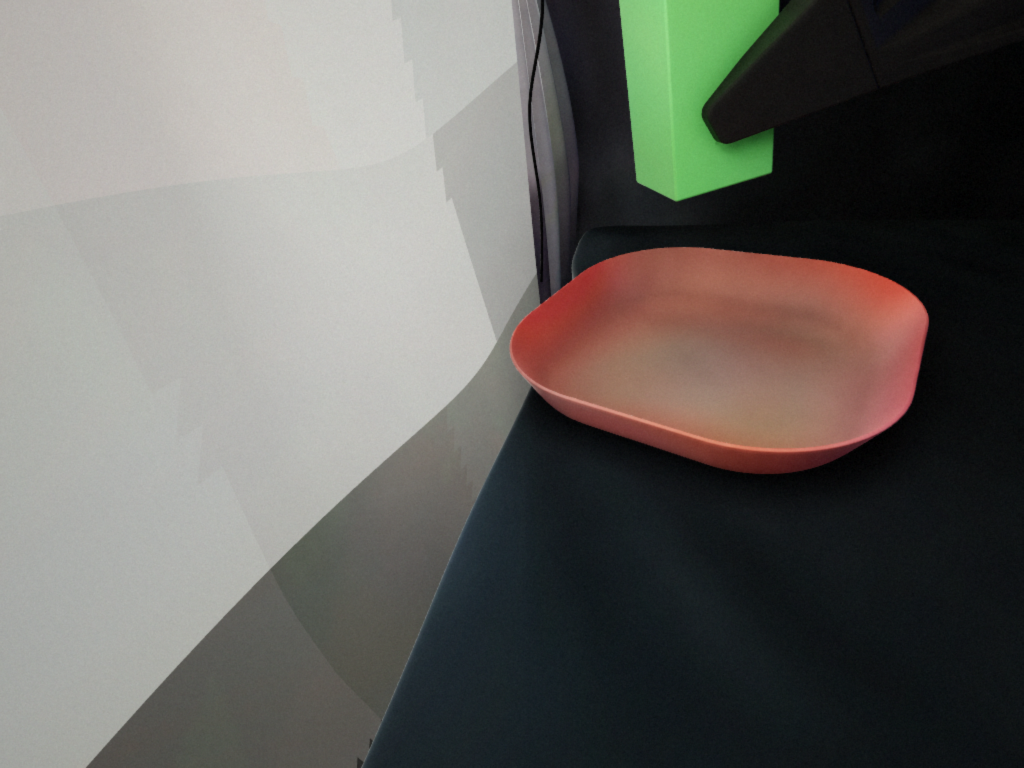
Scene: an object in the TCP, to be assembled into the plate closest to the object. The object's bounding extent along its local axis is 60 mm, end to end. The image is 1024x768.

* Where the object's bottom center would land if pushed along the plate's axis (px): x=689, y=339

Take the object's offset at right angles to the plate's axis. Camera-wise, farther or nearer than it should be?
Nearer

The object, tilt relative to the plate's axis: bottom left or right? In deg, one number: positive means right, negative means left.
5
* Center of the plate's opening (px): x=705, y=317
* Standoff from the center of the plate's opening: 55.5 mm
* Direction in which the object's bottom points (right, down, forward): [0.23, 0.81, 0.55]
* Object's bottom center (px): x=699, y=178
